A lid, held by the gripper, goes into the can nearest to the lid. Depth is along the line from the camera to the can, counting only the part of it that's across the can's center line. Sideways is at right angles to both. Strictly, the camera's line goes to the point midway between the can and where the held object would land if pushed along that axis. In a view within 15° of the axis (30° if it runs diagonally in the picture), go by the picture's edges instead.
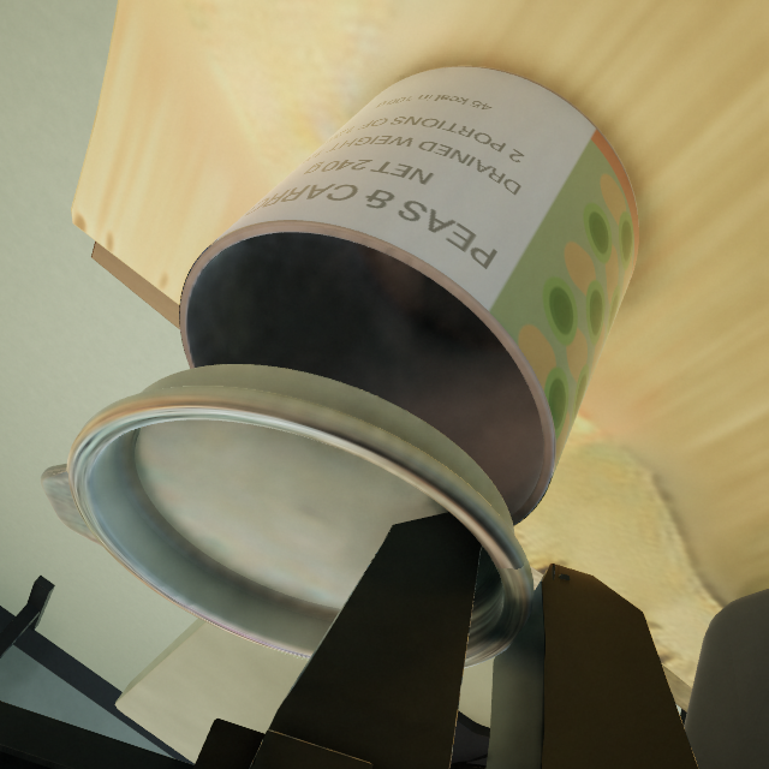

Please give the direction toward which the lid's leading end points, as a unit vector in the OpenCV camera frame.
[0.25, -0.71, 0.66]
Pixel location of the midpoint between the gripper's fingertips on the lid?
x=494, y=583
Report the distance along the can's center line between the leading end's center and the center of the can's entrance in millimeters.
15.6 mm
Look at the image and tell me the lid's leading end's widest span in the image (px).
413 px
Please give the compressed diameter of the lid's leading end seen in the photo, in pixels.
217 px
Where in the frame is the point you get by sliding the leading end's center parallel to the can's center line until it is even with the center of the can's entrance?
x=360, y=435
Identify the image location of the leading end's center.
x=312, y=508
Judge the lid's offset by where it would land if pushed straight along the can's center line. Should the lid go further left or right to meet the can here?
left
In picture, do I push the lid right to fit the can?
No
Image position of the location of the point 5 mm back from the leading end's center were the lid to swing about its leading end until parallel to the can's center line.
x=294, y=534
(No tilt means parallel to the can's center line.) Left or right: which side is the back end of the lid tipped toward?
Right
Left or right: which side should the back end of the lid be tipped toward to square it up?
Left
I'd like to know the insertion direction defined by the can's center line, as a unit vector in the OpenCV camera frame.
[0.42, -0.63, 0.65]
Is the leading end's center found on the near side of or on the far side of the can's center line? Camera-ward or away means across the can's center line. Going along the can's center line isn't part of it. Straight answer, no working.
Far side
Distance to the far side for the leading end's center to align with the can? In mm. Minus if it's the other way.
-5.0
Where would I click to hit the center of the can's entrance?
x=352, y=406
